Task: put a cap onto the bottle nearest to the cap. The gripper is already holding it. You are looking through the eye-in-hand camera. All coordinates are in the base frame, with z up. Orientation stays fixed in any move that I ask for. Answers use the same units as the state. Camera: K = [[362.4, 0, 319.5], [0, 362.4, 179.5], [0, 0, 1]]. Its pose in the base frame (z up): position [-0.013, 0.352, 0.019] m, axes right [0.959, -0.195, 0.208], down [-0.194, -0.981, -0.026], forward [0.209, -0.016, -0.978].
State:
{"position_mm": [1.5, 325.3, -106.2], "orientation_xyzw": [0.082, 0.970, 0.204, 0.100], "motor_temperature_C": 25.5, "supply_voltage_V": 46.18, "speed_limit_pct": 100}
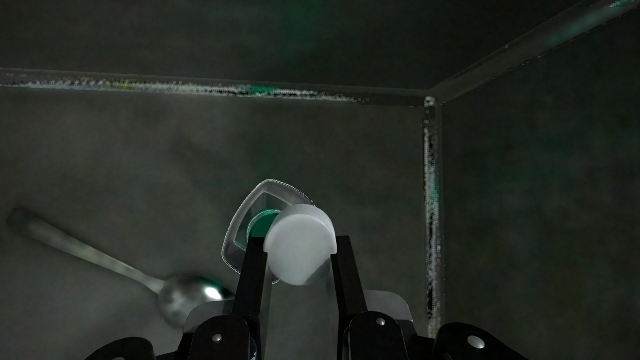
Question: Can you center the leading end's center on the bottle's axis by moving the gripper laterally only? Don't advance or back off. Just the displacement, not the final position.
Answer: [-9.3, -0.3, 0.0]
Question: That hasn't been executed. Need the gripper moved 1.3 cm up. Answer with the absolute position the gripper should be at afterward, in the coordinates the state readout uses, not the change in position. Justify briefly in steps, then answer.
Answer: Now at [1.5, 325.3, -106.2]
Move by [0.0, 0.0, 13.0]
x: 1.5 + 0.0 = 1.5
y: 325.3 + 0.0 = 325.3
z: -106.2 + 13.0 = -93.2
Final answer: [1.5, 325.3, -93.2]
